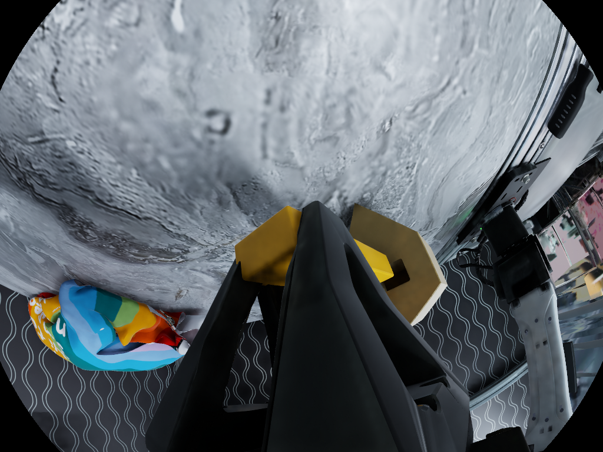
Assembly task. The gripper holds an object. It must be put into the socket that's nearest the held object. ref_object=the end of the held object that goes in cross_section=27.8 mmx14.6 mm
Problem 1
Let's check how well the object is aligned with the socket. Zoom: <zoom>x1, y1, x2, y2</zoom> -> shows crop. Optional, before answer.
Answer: <zoom>240, 140, 490, 390</zoom>
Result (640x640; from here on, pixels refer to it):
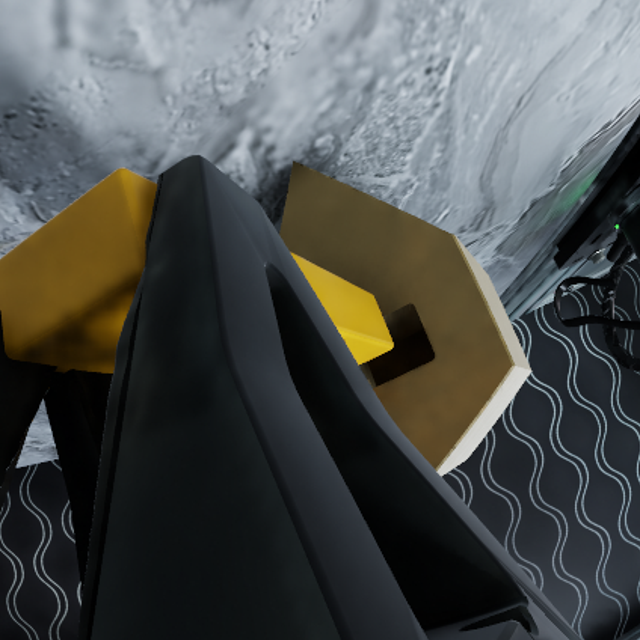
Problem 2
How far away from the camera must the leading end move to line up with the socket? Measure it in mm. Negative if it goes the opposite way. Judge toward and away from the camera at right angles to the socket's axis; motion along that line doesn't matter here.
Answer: -6
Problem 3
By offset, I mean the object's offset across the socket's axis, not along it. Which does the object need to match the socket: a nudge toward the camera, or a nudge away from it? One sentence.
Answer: It needs a nudge toward the camera.
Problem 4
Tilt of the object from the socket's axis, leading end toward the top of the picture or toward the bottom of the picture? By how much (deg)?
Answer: down, 1°
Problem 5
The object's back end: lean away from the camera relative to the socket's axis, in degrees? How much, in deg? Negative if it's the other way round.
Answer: -1
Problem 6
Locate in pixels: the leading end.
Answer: [334, 345]
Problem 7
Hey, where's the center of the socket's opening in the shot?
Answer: [374, 354]
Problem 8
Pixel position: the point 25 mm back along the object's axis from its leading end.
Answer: [289, 334]
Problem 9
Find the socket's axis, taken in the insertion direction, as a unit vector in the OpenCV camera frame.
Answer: [0.64, 0.25, 0.72]
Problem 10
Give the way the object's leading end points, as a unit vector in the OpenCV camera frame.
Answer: [0.63, 0.27, 0.73]
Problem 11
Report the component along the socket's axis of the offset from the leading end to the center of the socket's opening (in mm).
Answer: 12 mm
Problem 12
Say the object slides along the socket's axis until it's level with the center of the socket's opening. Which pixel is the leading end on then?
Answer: [352, 348]
